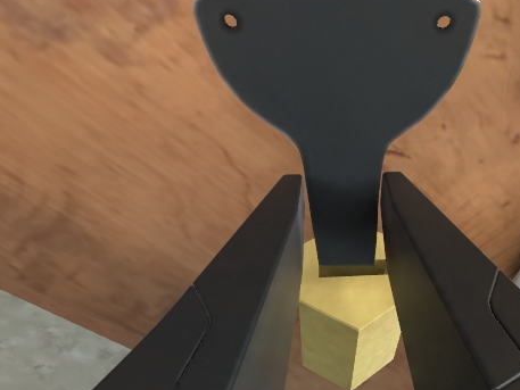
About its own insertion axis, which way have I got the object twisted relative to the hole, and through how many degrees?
Clockwise, through 6 degrees.
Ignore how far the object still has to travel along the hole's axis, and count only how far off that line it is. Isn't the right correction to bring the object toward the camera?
No
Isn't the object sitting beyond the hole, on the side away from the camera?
No
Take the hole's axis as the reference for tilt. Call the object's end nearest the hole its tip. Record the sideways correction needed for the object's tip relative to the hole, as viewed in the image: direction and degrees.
Left, 5°
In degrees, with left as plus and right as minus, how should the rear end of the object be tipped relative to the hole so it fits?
-5°
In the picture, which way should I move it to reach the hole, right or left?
right
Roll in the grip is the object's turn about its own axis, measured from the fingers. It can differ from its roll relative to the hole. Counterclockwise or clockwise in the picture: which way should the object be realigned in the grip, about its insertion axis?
counterclockwise
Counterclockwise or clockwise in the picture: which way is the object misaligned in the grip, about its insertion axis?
clockwise
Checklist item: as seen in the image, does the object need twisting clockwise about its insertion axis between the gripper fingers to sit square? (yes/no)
No
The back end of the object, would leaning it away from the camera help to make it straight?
No
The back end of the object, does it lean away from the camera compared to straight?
Yes
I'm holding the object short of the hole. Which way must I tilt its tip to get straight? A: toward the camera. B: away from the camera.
B
